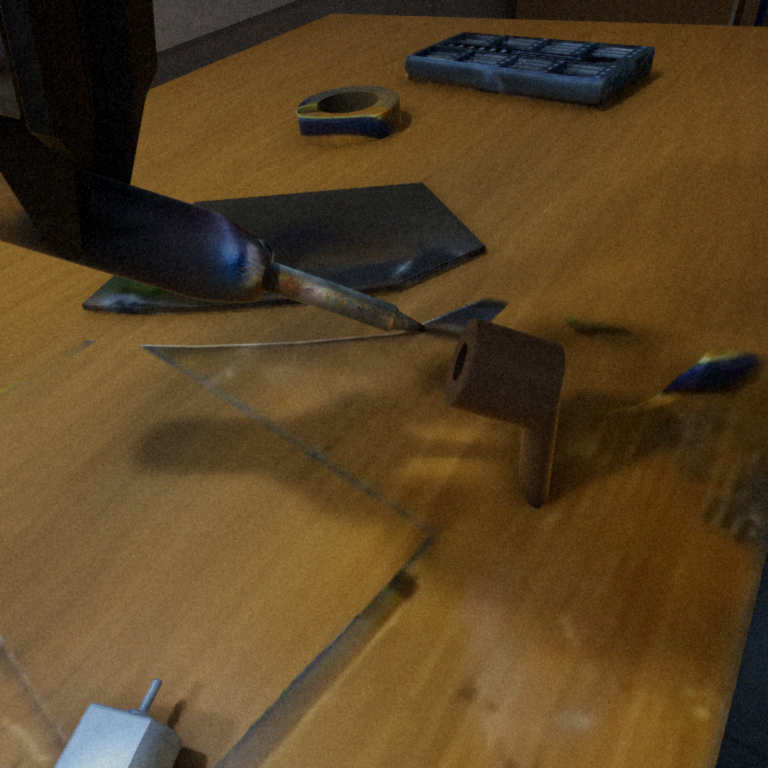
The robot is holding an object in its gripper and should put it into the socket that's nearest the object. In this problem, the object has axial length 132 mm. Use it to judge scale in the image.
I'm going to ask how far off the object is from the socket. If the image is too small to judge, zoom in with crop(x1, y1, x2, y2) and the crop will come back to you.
crop(290, 240, 510, 460)
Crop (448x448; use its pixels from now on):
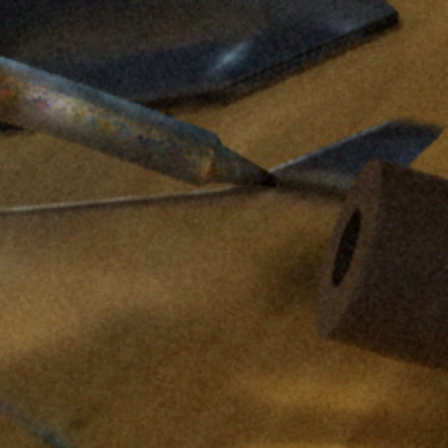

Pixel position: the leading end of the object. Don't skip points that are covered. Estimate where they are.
(279, 183)

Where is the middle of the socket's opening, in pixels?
(346, 248)

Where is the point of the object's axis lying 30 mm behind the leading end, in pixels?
(36, 109)

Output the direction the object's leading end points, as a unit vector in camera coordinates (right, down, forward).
[0.95, 0.28, 0.11]

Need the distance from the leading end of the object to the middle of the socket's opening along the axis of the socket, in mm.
8.6 mm

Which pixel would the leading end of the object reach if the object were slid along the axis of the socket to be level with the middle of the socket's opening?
(346, 203)

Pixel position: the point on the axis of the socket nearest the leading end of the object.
(275, 227)

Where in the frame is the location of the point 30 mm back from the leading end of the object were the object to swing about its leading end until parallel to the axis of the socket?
(36, 110)

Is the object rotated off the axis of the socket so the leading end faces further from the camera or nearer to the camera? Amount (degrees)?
0 deg

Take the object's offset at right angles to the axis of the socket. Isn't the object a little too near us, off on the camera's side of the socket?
No

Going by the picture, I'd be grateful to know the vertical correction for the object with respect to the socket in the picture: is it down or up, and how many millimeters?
Down, 5.0 mm
